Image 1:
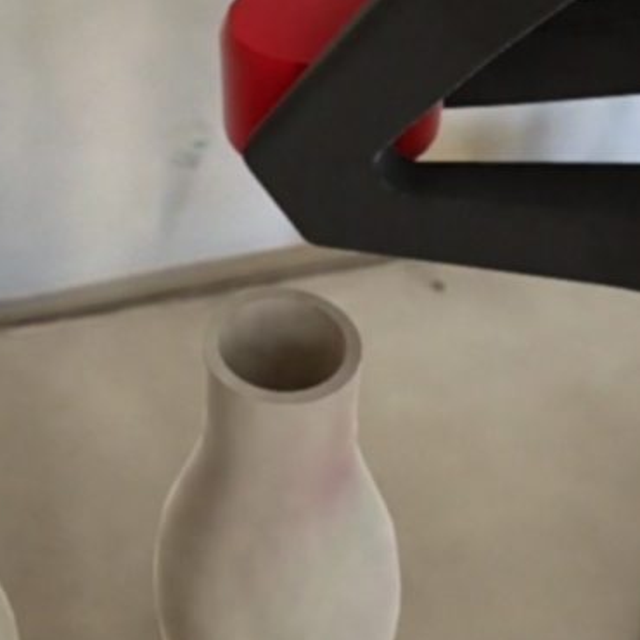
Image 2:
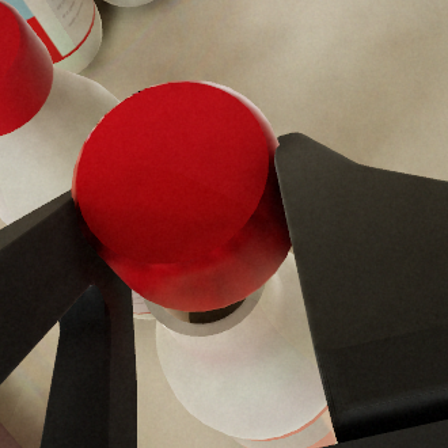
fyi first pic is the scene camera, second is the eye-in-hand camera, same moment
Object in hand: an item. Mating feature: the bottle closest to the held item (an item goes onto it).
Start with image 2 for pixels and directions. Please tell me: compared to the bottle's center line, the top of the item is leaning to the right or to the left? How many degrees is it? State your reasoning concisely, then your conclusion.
Bottom at [200, 214]
10 mm back along its center line: [180, 183]
If it were straight, that would be at [184, 186]
The difference has a component of 3.4 px to the left
At about 8.46 px/mm, that's 3.4 / 8.46 = 0.4 mm
Its top leans asin(0.4 / 10) = 2° that way, so its bottom points to the right
So: 2° left

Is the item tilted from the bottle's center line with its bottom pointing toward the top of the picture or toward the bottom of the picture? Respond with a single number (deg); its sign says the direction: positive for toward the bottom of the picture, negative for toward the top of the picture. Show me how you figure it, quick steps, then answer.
Bottom at [200, 214]
10 mm back along its center line: [180, 183]
If it were straight, that would be at [184, 186]
The difference has a component of 2.7 px toward the top of the picture
At about 8.06 px/mm, that's 2.7 / 8.06 = 0.3 mm
Its top leans asin(0.3 / 10) = 2° that way, so its bottom points toward the bottom of the picture
So: 2

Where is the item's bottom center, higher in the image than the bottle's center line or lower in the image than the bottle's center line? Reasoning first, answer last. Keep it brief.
Bottom at [200, 214], bottle at [202, 271]
Gap along the axis ≈ 33.6 mm
Pushed straight on, it lands at [241, 282]
Its miss has a component of 12.8 px toward the bottom of the picture
Scale that way ≈ 6.04 px/mm
Offset = 12.8 / 6.04 = 2.1 mm
So: Lower

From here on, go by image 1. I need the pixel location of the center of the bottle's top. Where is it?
[281, 342]

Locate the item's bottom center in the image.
[329, 116]

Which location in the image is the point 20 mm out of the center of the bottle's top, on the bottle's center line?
[284, 229]

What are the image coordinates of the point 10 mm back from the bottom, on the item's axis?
[329, 44]

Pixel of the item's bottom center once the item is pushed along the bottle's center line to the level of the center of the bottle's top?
[317, 318]

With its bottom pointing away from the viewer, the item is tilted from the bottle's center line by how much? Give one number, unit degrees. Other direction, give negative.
1
